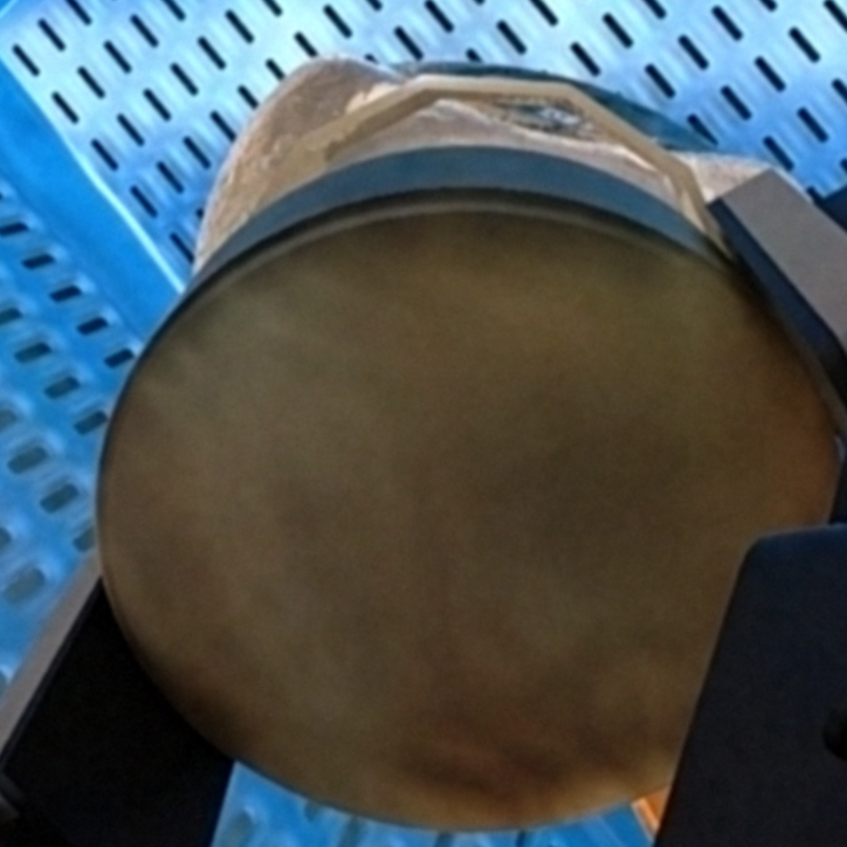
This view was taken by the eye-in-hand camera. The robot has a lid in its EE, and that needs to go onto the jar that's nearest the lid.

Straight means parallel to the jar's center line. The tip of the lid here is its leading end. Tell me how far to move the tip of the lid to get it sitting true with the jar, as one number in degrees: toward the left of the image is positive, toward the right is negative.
-6°

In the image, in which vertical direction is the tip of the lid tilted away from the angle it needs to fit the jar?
Up

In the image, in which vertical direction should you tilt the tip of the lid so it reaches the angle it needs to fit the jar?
Down

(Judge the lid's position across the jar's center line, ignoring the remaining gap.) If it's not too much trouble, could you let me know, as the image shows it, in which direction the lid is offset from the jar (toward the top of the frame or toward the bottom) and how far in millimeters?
Toward the bottom of the frame, 10.3 mm
